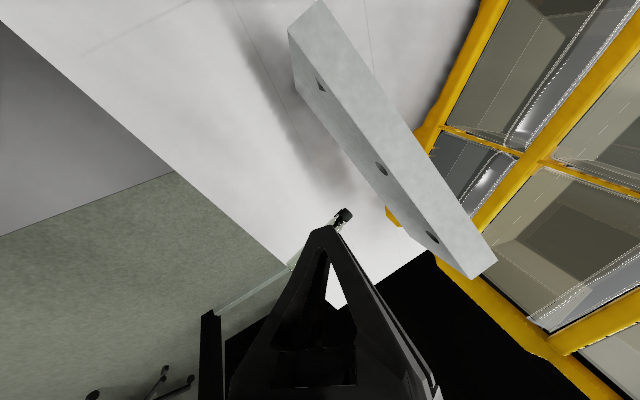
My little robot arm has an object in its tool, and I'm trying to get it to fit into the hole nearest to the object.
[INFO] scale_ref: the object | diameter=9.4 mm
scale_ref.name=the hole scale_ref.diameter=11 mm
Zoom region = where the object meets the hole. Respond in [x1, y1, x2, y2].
[320, 150, 420, 250]
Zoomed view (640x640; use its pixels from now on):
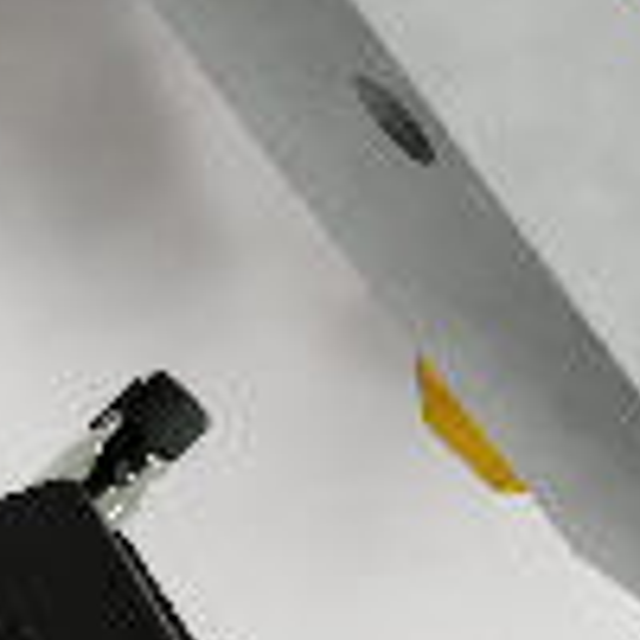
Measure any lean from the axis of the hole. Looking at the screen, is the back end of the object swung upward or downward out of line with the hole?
downward
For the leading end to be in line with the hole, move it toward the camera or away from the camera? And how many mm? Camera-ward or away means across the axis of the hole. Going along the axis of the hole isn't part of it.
Toward, 4.0 mm
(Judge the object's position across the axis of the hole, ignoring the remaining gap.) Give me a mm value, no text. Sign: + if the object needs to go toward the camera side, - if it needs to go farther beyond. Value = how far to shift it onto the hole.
4.0
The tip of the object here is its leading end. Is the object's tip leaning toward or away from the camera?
It's leaning away from the camera.
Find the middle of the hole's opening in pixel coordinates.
(393, 119)
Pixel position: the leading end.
(185, 395)
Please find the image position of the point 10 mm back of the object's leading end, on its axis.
(114, 465)
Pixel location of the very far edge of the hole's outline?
(382, 130)
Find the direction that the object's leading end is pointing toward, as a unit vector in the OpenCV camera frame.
[0.72, -0.69, 0.08]
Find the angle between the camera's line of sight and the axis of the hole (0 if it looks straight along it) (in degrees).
75°
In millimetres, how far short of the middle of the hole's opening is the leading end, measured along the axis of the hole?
31.9 mm
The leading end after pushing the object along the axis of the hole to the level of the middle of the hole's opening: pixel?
(439, 188)
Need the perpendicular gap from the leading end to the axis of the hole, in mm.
8.9 mm
